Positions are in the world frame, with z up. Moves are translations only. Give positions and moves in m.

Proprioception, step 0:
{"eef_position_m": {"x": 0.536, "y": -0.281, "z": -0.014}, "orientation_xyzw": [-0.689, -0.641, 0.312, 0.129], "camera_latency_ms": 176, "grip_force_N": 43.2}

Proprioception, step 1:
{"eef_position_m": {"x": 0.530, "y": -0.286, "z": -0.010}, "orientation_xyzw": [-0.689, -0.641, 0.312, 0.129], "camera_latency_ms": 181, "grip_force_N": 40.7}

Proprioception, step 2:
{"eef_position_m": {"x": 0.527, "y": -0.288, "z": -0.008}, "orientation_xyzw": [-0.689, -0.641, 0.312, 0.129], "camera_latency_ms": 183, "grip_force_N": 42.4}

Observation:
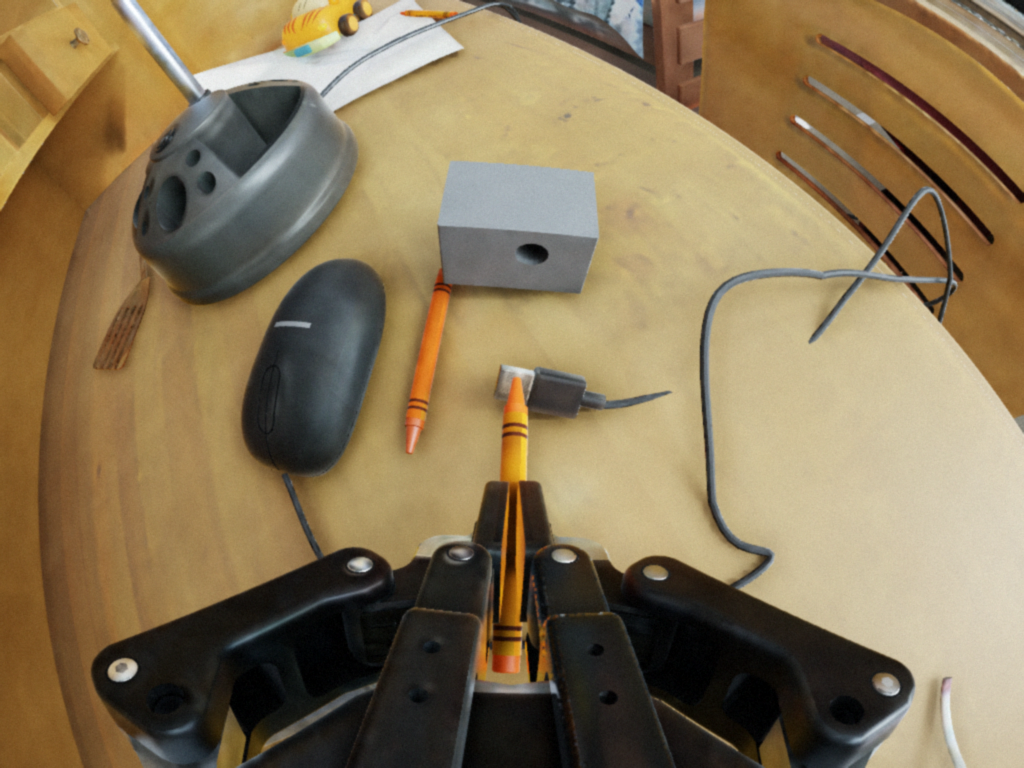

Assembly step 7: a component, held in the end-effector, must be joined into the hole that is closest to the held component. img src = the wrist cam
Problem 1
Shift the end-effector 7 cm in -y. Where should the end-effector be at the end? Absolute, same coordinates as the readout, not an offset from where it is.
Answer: {"x": 0.527, "y": -0.358, "z": -0.008}
